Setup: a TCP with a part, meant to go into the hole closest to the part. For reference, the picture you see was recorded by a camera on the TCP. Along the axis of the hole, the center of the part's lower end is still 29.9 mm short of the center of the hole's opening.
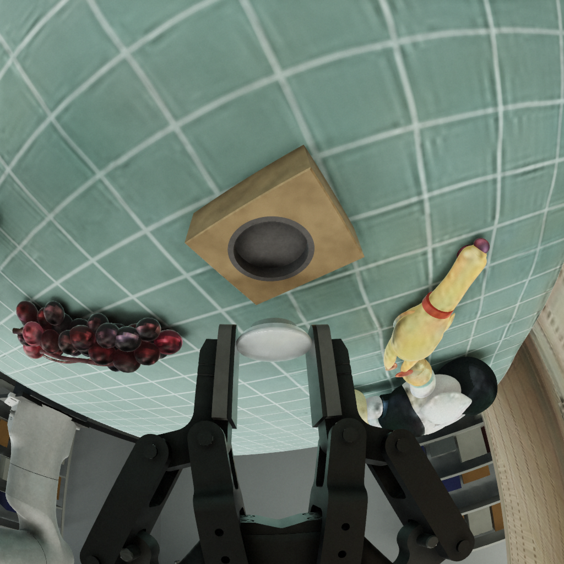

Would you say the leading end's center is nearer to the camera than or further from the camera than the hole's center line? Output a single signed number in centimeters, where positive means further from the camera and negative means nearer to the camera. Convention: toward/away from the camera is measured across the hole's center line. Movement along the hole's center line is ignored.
+1.48

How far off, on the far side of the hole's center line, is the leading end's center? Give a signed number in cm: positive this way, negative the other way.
+1.48

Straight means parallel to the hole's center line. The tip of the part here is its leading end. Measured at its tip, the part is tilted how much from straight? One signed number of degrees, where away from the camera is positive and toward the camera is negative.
-4.4°
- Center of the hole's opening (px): [271, 252]
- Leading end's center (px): [273, 330]
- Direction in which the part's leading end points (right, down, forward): [-0.04, -0.79, 0.61]
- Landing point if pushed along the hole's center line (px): [271, 275]
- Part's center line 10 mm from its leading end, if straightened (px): [274, 351]
